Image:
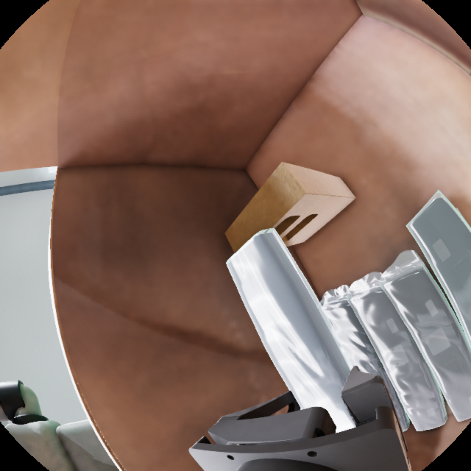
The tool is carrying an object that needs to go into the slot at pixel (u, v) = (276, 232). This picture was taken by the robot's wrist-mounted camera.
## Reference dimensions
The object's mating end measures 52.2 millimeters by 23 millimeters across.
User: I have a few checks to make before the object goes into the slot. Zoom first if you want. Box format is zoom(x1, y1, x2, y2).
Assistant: zoom(130, 180, 410, 460)
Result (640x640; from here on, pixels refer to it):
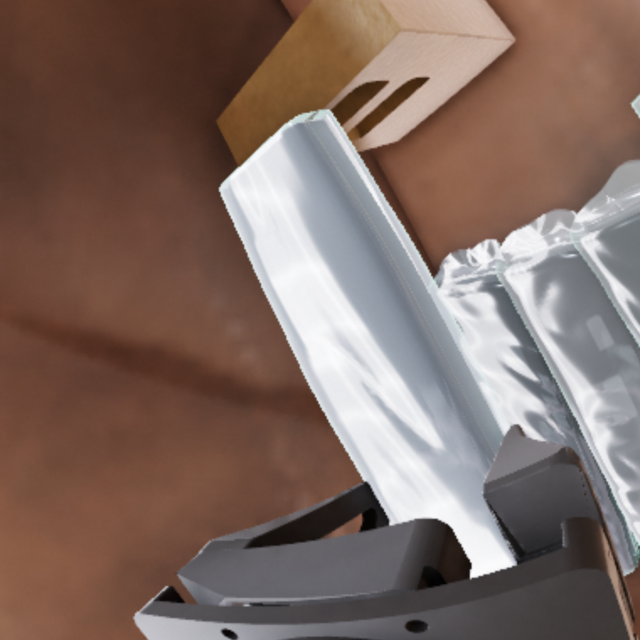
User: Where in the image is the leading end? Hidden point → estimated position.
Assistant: [269, 151]
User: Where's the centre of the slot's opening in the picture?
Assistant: [335, 119]
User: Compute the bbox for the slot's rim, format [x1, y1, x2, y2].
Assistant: [288, 80, 388, 155]
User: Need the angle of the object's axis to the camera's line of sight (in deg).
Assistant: 74 degrees
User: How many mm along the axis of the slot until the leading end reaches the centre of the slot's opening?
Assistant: 5.6 mm
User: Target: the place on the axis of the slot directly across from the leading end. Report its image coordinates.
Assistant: [341, 131]
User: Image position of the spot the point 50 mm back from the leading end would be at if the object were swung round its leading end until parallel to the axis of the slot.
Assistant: [335, 275]
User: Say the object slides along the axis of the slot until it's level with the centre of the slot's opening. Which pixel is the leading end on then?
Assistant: [262, 139]
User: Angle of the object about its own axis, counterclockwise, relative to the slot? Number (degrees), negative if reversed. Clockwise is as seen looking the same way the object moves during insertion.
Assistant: -5
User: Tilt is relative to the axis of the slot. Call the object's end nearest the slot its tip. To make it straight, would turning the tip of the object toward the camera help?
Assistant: No
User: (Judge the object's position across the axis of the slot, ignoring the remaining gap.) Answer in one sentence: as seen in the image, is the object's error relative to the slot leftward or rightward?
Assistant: Its error is leftward.
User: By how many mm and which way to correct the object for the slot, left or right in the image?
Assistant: 28.2 mm right
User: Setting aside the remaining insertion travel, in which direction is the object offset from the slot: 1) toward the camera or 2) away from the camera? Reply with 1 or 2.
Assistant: 1
